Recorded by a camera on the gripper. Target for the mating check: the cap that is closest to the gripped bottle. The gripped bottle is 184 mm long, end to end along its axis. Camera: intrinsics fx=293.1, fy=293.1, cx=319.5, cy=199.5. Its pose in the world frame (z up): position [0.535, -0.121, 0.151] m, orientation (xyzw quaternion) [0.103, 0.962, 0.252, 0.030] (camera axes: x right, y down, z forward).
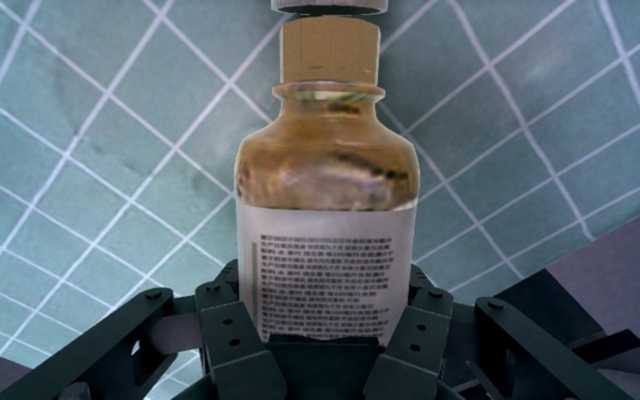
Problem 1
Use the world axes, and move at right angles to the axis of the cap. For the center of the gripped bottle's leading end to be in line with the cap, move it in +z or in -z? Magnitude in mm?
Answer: Unclear from this view: somewhere between 11 mm -z and 5 mm +z. A closer look or another angle would help.

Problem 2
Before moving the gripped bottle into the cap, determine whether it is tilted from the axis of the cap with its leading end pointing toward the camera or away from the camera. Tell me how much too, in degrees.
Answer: Away, 13°

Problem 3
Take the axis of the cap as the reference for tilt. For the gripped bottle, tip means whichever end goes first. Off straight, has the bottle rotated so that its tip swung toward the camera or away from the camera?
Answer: Away from the camera

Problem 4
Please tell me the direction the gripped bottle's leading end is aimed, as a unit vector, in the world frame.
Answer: [-0.23, -0.94, -0.24]

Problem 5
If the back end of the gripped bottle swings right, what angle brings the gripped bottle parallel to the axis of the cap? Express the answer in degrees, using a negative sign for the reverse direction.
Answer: 0

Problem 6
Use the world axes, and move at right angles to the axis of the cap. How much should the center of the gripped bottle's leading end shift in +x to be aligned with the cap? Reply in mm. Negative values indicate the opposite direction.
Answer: 0

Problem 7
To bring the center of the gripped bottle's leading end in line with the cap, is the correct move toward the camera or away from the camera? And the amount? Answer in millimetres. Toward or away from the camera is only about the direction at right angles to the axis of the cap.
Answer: Unclear from this view: probably between 7 mm toward and 10 mm away. I'd look again from closer, or from another side.

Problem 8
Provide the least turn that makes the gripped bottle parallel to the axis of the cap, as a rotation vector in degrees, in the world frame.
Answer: [-12, 3, 0]

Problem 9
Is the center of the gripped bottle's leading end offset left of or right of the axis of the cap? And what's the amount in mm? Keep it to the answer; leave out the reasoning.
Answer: Right, 1 mm
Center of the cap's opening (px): (329, 10)
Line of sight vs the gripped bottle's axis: 76°
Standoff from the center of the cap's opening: 7 mm
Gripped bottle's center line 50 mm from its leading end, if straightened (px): (326, 164)
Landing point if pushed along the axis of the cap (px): (330, 9)
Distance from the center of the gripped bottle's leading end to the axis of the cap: 7 mm
